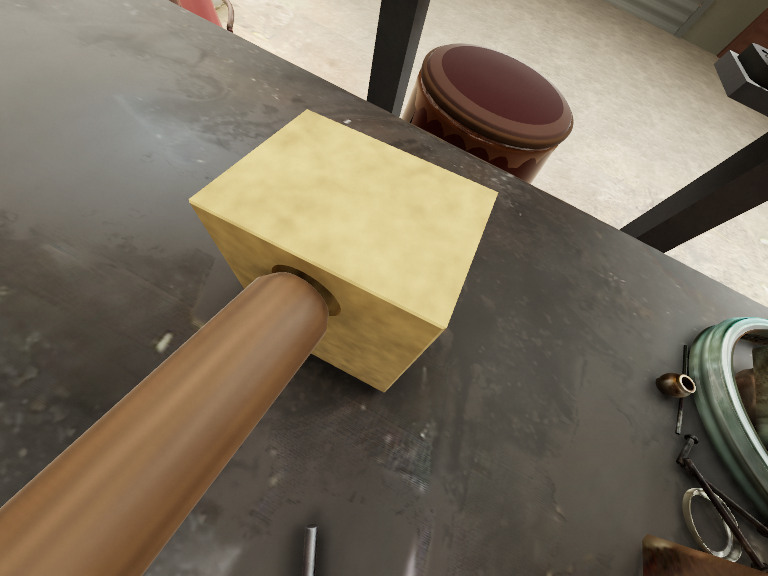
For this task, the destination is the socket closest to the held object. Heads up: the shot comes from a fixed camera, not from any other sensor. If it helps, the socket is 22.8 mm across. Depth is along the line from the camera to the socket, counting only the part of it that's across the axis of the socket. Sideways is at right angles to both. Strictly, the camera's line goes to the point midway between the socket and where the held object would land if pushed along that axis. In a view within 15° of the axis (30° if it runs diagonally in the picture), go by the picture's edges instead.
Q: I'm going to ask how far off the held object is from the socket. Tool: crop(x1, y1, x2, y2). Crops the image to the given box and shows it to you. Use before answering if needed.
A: crop(0, 170, 360, 530)
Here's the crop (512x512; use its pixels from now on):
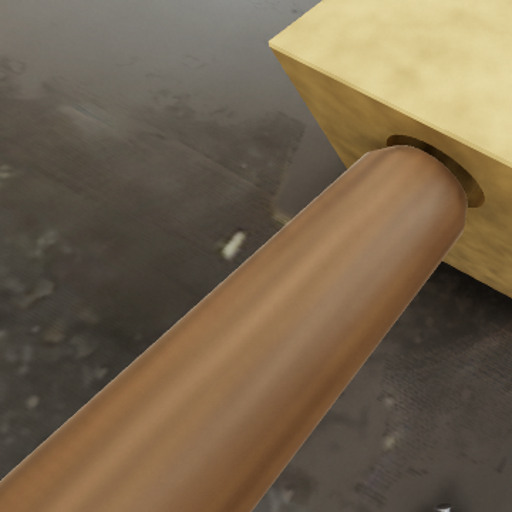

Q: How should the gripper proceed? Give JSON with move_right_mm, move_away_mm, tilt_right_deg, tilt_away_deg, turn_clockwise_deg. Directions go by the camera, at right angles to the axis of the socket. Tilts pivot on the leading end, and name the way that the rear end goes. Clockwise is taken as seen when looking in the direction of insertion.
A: {"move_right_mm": 0.3, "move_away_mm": 5.0, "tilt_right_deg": 5, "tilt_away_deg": 7, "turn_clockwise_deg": 0}
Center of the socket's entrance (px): (435, 174)
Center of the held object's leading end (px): (429, 179)
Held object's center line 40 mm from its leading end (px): (229, 397)
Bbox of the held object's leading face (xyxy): [388, 140, 471, 213]
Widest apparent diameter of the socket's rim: 116 px
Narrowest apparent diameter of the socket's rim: 40 px
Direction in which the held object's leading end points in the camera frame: [0.44, -0.66, 0.61]
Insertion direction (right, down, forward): [0.43, -0.76, 0.49]
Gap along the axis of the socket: 3 mm
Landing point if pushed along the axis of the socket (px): (439, 166)
